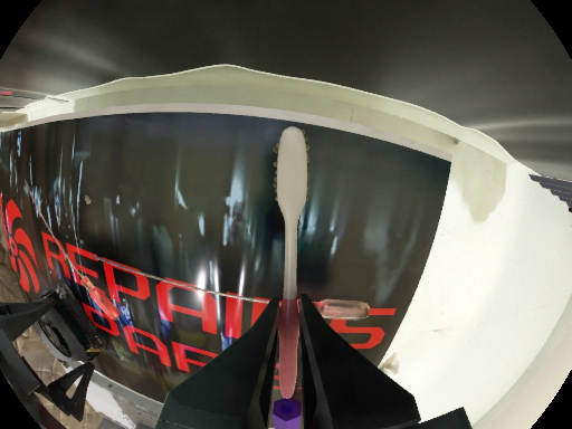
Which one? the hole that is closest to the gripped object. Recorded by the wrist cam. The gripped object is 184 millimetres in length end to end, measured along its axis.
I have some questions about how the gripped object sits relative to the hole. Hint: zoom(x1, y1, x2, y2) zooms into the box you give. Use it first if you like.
zoom(240, 309, 360, 429)
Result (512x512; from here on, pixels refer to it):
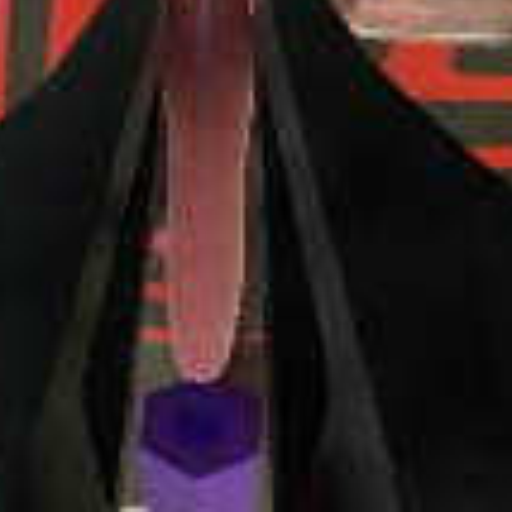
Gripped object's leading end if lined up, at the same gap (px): (201, 361)
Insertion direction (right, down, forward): [0.01, 0.97, 0.23]
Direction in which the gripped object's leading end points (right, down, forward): [-0.01, 0.95, 0.31]
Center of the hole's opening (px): (202, 424)

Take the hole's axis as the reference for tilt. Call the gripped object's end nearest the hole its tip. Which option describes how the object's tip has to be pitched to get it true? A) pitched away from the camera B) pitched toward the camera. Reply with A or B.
B

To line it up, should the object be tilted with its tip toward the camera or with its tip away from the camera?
Tilt it 5° with its tip toward the camera.
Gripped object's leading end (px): (201, 376)
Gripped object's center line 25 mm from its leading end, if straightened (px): (200, 308)
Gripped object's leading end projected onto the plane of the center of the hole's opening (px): (201, 438)

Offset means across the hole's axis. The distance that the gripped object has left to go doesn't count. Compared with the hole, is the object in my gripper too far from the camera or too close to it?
It's too close to the camera.

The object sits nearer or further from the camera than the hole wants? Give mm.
Nearer, 3.6 mm.
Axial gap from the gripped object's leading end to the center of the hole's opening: 28.8 mm
